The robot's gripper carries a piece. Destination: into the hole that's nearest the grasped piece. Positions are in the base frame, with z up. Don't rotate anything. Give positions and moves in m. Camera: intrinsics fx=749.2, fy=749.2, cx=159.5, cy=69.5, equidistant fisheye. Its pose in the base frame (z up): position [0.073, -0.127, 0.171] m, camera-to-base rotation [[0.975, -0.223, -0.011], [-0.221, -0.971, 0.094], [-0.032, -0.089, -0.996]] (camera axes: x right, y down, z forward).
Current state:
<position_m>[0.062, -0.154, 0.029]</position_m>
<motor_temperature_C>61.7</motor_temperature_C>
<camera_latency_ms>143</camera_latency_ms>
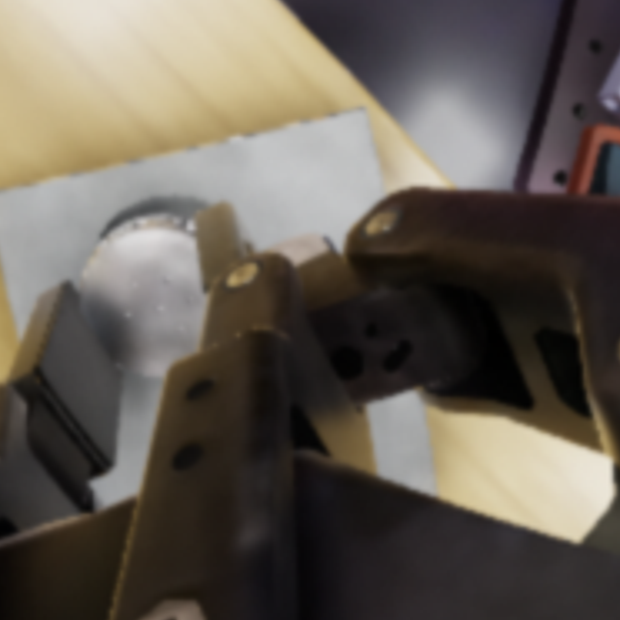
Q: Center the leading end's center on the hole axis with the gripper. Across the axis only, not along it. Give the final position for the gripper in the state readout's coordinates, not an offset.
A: [0.064, -0.155, 0.029]

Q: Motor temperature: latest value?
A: 61.7 C
